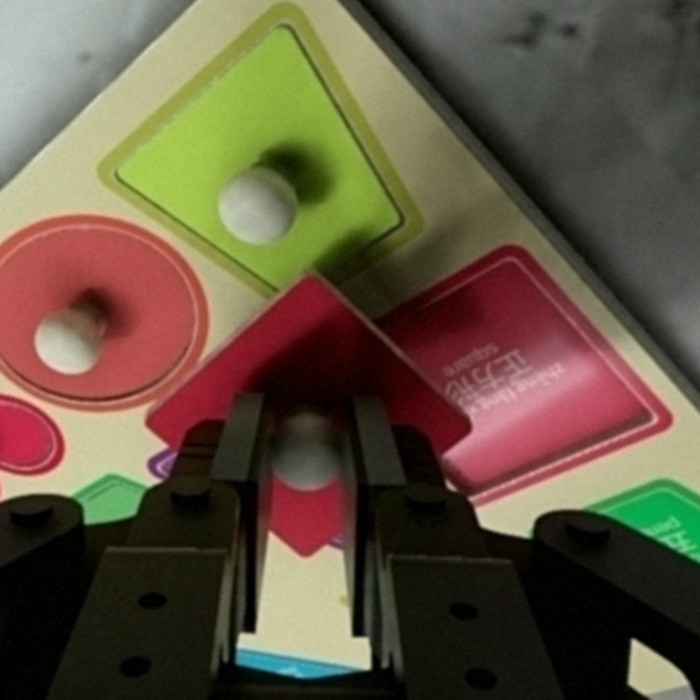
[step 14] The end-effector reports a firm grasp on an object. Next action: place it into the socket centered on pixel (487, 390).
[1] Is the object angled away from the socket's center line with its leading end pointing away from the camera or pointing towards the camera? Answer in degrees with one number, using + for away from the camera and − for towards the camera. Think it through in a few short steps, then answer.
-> If it were straight, the object would be seen about 46° from end-on
It's seen about 33° from end-on
Its tail end leans 46 - 33 = 13° towards the camera, so its leading end points away from the camera
So: 13

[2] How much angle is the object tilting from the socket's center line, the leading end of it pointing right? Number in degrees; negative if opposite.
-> -11

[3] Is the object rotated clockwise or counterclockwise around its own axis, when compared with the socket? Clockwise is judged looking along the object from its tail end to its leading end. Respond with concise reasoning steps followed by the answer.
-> Across its leading end, its midline runs from x=223, y=340 to x=387, y=486
Matched to the socket, that would run from x=226, y=337 to x=383, y=489
So it's rolled about 2° counterclockwise
So: counterclockwise
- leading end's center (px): x=307, y=415
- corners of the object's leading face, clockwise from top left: x=142, y=412, x=309, y=263, x=474, y=419, x=305, y=549
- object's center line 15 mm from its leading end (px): x=306, y=466
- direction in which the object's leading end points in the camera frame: [0.03, -0.35, 0.94]
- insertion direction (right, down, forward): [0.23, -0.52, 0.82]
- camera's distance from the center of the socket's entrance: 17.3 cm
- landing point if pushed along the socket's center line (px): x=324, y=361
